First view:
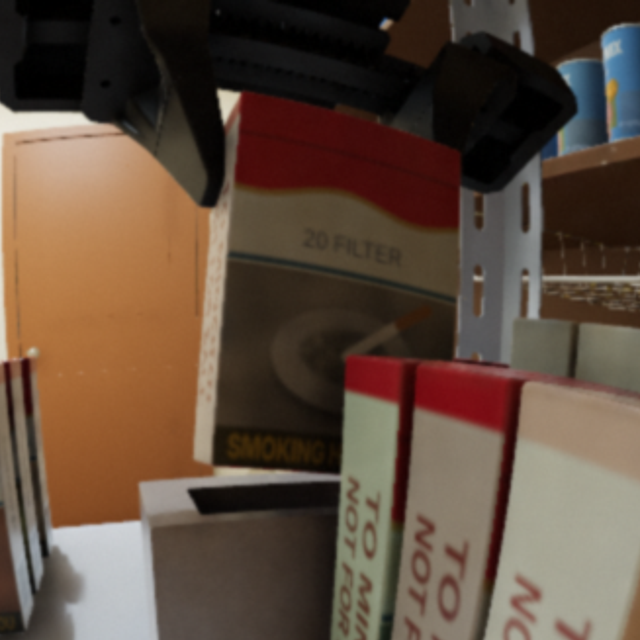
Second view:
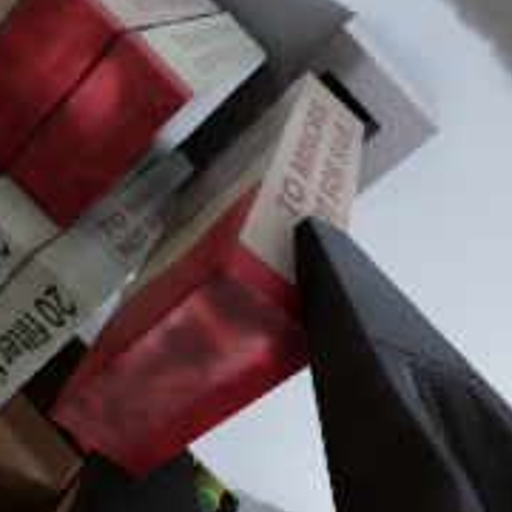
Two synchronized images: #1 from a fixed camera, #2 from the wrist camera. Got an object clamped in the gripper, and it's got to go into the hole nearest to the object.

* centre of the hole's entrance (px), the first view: (308, 493)
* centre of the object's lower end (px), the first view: (317, 471)
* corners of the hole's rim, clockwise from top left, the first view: (186, 488), (391, 479), (433, 503), (200, 515)
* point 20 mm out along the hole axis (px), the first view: (310, 412)
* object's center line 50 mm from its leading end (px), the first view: (333, 266)
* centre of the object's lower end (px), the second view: (271, 157)
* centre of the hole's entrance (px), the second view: (287, 159)
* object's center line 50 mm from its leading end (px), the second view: (229, 258)
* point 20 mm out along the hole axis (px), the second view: (272, 180)
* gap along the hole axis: 7 mm
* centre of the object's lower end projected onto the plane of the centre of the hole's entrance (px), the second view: (276, 151)
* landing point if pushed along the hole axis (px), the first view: (316, 498)
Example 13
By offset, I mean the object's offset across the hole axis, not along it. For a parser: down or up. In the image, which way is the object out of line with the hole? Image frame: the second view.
up
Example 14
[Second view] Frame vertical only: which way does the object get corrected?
Toward the bottom
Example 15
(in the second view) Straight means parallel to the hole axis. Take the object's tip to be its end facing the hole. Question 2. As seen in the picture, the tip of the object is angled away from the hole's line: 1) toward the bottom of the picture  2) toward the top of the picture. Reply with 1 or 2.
2
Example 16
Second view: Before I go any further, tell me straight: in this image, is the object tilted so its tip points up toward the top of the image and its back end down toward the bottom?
Yes
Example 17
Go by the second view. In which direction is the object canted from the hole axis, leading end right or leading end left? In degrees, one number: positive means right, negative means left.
-1
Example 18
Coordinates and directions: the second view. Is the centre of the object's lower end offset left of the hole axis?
yes
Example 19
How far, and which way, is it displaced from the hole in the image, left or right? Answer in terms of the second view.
3 mm left
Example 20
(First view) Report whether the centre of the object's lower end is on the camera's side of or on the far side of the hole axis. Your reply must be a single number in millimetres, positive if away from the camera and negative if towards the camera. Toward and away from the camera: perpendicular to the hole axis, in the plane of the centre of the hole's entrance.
-3
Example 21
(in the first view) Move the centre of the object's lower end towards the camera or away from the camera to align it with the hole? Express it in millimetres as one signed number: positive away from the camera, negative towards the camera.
3
